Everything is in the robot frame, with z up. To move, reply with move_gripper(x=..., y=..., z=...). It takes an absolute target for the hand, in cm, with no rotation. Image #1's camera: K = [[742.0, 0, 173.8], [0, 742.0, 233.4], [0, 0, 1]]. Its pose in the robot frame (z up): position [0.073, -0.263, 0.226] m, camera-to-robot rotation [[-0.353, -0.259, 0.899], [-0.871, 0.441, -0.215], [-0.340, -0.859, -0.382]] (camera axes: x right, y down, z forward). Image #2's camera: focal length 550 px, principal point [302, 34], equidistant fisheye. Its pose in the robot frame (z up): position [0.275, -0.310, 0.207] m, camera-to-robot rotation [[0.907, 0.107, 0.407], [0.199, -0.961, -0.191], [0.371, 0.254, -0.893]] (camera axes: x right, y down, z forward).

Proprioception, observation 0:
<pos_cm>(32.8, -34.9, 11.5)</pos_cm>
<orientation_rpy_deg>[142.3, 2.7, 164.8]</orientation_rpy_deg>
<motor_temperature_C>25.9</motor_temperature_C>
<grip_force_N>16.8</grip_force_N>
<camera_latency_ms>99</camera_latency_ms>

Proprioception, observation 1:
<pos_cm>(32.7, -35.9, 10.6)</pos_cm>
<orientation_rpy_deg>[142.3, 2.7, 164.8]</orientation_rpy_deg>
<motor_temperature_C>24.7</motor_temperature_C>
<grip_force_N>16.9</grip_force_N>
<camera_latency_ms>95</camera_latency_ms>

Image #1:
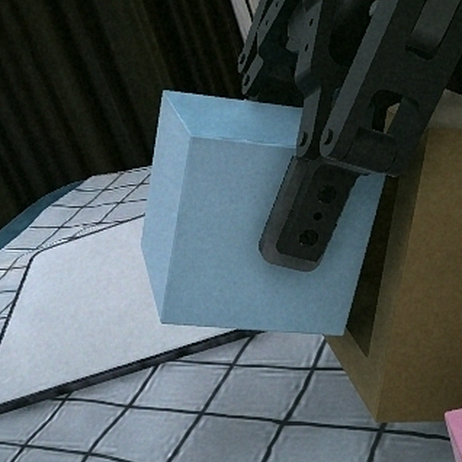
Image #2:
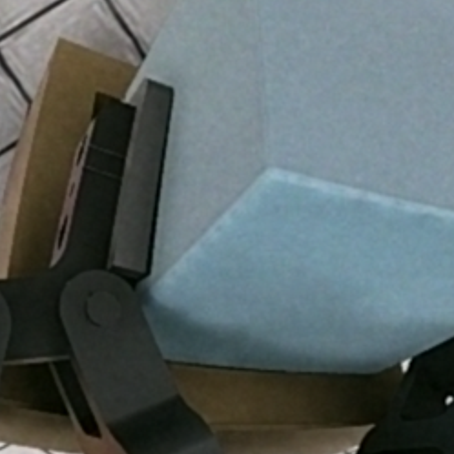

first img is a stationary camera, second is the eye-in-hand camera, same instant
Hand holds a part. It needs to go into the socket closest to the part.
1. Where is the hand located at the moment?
(32.7, -35.9, 10.6)
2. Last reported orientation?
[142.3, 2.7, 164.8]
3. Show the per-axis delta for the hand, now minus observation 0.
(-0.1, -1.0, -0.9)
